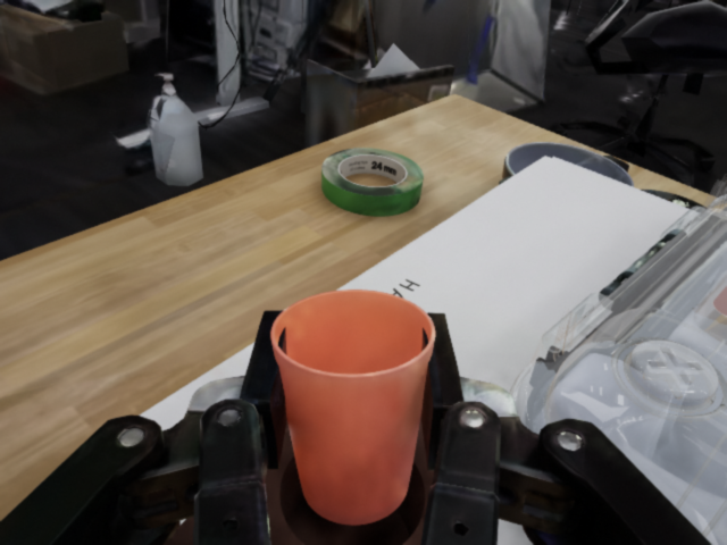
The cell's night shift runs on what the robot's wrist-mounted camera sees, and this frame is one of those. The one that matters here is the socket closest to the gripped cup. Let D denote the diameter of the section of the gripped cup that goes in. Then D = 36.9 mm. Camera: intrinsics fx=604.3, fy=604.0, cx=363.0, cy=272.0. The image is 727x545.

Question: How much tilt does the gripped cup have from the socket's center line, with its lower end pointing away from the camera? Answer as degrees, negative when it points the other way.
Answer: -11
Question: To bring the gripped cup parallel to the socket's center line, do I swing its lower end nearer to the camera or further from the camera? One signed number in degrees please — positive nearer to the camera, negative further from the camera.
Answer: -11
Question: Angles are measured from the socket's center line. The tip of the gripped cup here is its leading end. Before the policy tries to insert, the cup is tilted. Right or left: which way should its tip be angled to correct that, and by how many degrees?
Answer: Left, 6 degrees
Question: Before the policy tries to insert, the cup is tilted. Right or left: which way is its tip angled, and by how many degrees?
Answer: Right, 6 degrees
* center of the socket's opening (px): (353, 489)
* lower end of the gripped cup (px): (355, 484)
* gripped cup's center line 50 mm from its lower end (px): (353, 334)
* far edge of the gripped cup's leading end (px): (361, 447)
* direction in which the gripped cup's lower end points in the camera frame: [0.01, 0.90, 0.43]
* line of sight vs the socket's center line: 33°
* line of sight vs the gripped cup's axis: 45°
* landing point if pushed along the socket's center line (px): (354, 492)
